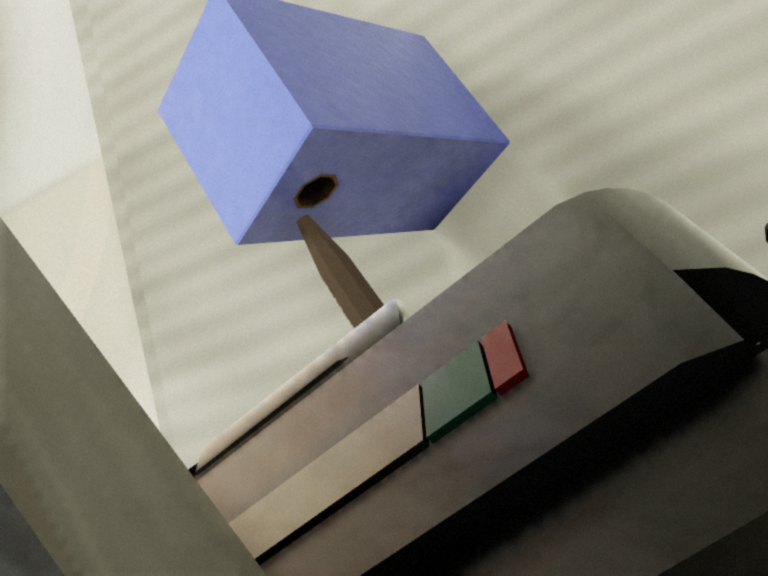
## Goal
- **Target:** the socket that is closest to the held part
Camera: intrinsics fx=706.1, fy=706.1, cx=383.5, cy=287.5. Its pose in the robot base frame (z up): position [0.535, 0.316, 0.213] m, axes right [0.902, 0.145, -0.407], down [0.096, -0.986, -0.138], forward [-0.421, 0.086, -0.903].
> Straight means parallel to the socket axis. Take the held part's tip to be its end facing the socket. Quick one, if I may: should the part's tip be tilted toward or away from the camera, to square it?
Away
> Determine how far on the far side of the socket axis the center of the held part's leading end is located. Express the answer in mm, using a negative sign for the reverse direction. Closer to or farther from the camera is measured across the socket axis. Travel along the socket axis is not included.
0.5
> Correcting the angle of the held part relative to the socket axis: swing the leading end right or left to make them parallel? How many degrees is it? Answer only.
1° right
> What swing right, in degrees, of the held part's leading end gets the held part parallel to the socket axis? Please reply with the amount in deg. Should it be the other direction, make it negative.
1
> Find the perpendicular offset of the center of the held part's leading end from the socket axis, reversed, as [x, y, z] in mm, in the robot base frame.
[3.8, 3.6, -1.0]
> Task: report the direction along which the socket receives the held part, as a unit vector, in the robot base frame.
[-0.69, 0.73, 0.00]
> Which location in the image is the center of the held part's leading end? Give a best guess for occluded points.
(301, 218)
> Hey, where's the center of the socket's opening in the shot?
(316, 191)
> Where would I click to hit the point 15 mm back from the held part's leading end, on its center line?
(342, 279)
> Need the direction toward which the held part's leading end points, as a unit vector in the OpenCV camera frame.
[-0.55, -0.80, 0.24]
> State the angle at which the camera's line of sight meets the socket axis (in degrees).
60
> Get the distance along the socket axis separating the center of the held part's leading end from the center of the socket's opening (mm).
3.0
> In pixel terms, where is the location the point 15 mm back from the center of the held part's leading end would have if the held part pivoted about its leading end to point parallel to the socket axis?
(339, 277)
